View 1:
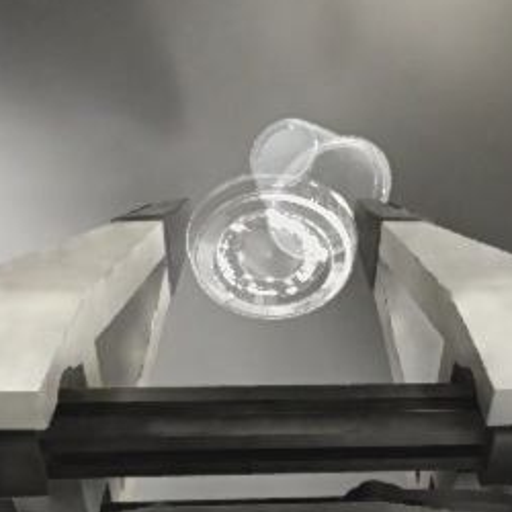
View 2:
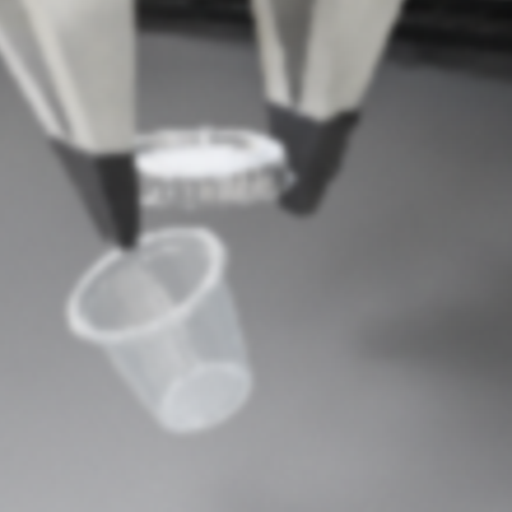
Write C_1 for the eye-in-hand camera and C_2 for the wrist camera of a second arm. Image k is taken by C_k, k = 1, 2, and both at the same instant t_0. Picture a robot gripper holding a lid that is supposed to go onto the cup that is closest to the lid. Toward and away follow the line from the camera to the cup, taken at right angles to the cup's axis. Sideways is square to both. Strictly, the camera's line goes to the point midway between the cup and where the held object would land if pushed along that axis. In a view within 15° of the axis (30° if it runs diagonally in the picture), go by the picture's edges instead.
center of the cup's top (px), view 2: x=144, y=280
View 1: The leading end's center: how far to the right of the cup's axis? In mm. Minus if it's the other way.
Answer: -21
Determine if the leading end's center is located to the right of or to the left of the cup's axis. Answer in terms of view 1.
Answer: left
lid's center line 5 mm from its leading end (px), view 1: x=272, y=255
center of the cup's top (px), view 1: x=333, y=202
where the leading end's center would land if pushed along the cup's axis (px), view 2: x=220, y=221
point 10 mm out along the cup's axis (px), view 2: x=125, y=246
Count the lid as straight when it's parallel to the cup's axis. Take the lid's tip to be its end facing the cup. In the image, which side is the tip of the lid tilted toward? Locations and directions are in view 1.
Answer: Right
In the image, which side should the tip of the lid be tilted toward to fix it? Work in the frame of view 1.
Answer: Left
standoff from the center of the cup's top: 12 mm
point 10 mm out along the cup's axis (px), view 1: x=349, y=219
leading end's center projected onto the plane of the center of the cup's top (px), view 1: x=256, y=221
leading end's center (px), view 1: x=272, y=243
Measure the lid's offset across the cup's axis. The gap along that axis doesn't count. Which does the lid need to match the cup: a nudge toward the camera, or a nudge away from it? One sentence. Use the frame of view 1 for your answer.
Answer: It needs a nudge away from the camera.
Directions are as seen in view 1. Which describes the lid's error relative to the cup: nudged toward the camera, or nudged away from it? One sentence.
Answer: It's nudged toward the camera.
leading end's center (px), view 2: x=199, y=180
